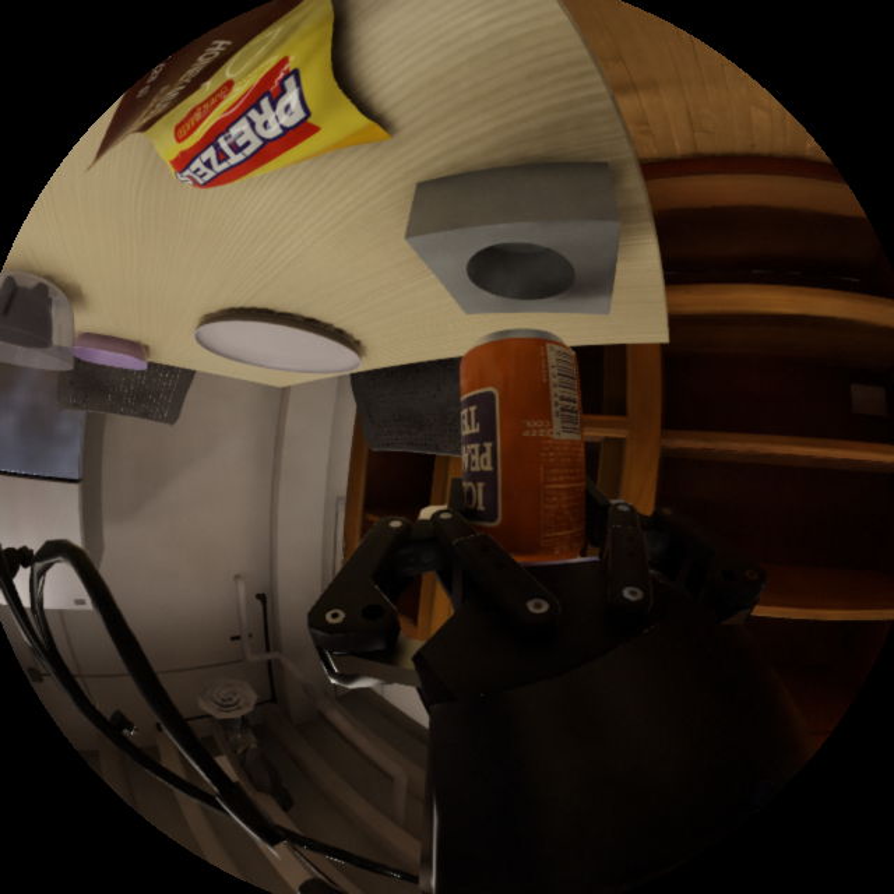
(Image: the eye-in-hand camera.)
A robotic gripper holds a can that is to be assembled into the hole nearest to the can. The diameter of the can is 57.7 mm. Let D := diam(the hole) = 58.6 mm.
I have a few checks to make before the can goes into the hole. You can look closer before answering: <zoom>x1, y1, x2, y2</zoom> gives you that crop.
<zoom>130, 120, 680, 670</zoom>
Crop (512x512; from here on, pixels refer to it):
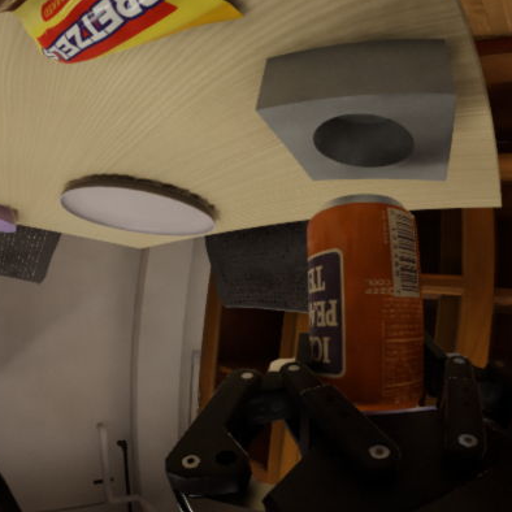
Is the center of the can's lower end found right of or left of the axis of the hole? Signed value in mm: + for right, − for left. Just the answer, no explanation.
0
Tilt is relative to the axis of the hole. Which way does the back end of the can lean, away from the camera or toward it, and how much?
Toward the camera, 2 degrees.
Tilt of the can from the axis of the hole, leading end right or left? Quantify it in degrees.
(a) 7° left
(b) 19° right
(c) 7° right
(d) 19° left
a
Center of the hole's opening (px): (363, 144)
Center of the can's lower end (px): (360, 211)
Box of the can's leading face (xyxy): [316, 192, 404, 225]
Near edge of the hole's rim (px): (364, 113)
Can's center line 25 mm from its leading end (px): (363, 256)
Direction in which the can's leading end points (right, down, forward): [-0.01, -1.00, 0.08]
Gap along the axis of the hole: 42 mm
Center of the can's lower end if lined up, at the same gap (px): (360, 210)
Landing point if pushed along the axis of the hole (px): (363, 144)
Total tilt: 8°
